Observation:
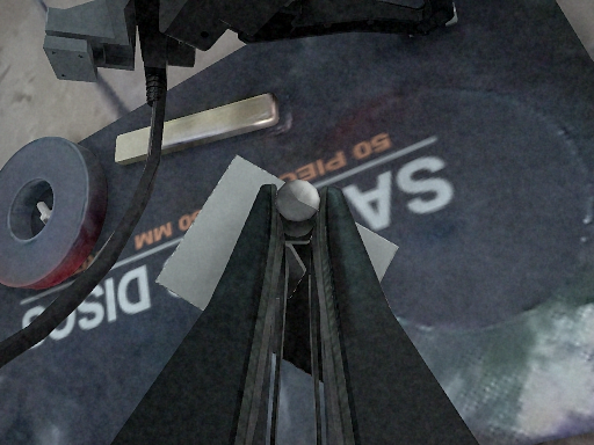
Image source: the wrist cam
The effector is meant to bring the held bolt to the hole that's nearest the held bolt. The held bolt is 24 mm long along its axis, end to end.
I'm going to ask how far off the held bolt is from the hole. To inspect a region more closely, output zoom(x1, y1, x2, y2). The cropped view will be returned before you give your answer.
zoom(160, 110, 420, 370)
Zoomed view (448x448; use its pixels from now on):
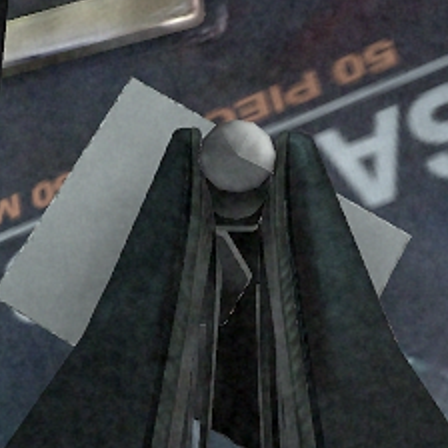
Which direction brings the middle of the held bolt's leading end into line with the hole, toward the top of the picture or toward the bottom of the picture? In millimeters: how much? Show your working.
Leading end at (234, 197), hole at (192, 273)
Gap along the axis ≈ 2.3 mm
Pushed straight in, it lands at (234, 199)
Its miss has a component of 74.1 px toward the top of the picture
Scale that way ≈ 6.65 px/mm
Offset = 74.1 / 6.65 = 11.1 mm
=> down, 11.1 mm
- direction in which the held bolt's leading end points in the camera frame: [-0.02, 0.20, 0.98]
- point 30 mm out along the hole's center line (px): (179, 256)
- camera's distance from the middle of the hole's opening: 10.3 cm
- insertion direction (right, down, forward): [-0.02, 0.18, 0.98]
